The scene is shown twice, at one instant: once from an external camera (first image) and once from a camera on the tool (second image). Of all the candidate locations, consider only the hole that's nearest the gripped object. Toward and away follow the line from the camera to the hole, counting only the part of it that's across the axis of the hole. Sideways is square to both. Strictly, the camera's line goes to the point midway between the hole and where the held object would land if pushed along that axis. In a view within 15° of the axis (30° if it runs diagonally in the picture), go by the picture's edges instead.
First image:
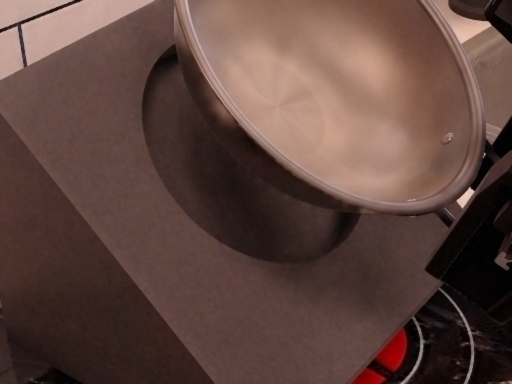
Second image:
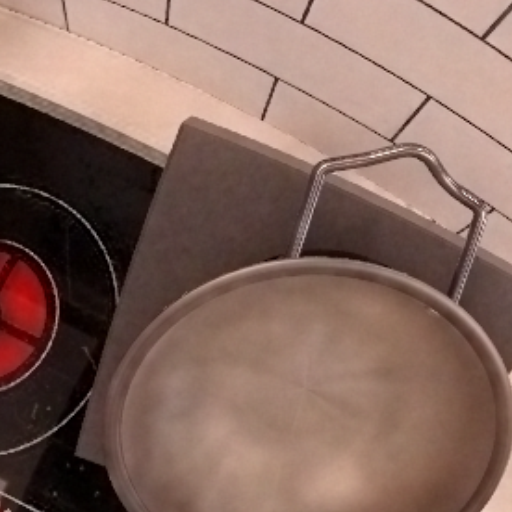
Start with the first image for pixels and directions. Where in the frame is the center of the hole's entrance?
(260, 142)
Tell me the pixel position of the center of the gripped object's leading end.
(275, 108)
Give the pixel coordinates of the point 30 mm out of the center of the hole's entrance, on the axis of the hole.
(316, 92)
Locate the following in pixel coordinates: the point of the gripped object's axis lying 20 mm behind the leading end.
(317, 67)
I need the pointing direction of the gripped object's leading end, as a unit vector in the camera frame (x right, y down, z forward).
[-0.54, 0.48, 0.69]
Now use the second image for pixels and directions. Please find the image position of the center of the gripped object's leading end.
(305, 386)
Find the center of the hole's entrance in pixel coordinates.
(321, 368)
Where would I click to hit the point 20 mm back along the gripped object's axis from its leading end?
(309, 430)
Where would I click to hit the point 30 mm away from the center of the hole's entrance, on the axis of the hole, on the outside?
(319, 426)
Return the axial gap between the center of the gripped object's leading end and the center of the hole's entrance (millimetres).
20.0
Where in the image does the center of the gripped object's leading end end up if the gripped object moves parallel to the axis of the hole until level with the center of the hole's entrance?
(307, 351)
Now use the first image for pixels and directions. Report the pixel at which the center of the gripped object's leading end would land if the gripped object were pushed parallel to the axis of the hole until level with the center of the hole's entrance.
(239, 141)
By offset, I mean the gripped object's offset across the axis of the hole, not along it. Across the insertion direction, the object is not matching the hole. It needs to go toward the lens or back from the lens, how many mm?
Back from the lens, 5.9 mm.
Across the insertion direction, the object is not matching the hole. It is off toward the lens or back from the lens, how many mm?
Toward the lens, 5.9 mm.
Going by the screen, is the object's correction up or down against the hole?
The correction is down on the screen.
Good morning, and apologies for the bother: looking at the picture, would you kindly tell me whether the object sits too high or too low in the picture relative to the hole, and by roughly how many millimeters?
Too high, by 4.3 mm
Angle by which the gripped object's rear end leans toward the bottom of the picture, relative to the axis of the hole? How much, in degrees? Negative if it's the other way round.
-1
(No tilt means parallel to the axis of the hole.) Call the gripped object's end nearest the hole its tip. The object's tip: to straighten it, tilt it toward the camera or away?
Away, by 5°.
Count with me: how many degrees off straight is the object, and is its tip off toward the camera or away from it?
5 degrees, toward the camera.
